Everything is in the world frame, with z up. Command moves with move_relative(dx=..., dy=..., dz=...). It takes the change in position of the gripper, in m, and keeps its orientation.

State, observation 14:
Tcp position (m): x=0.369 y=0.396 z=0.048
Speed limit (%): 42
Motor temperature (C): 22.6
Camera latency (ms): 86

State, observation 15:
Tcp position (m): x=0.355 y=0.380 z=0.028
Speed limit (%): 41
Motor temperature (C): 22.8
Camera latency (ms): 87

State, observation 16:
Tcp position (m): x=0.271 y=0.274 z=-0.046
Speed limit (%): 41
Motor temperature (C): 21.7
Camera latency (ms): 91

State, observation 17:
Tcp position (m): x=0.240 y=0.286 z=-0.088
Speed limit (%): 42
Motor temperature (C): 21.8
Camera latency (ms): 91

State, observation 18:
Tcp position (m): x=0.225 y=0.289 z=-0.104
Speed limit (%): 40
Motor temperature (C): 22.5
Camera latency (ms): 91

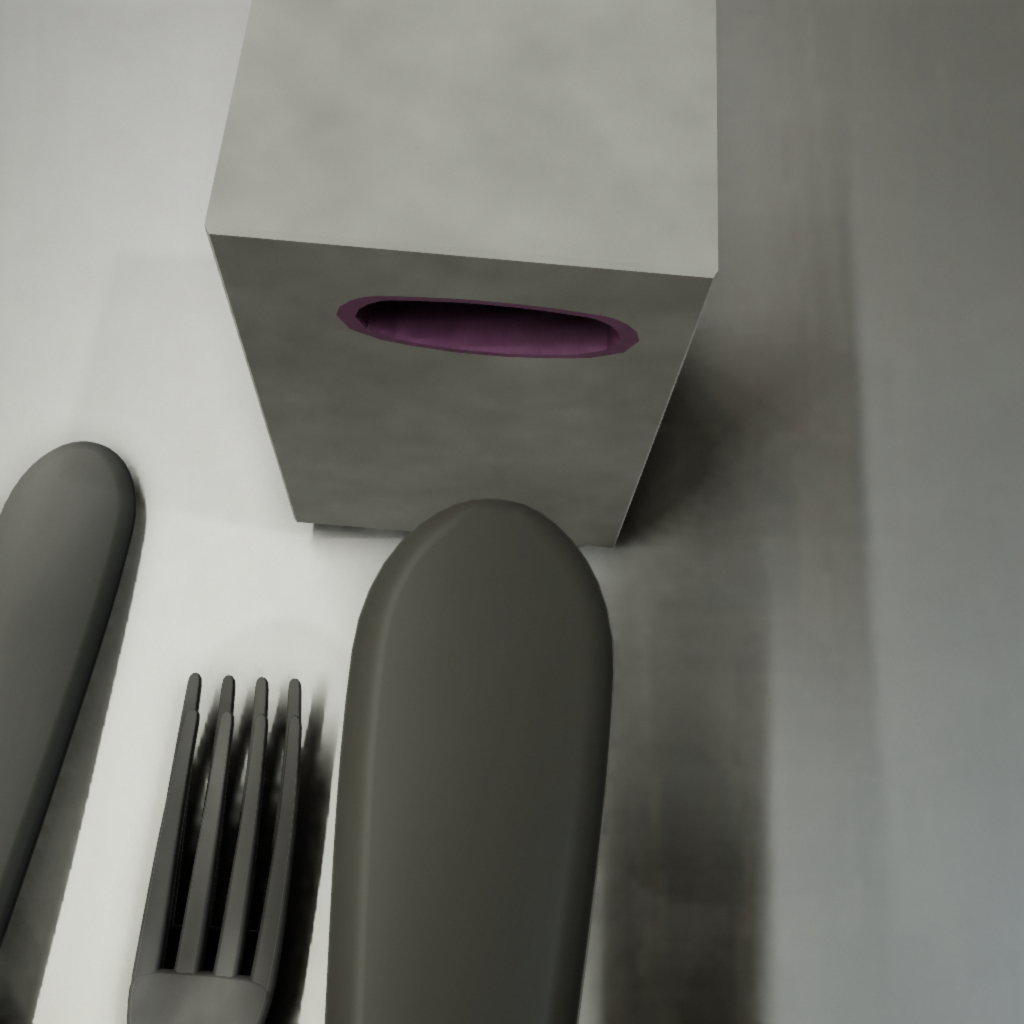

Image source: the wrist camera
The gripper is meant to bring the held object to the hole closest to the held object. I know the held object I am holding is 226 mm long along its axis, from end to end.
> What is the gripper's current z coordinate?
-0.104
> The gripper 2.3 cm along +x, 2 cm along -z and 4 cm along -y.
move_relative(dx=0.023, dy=-0.040, dz=-0.020)
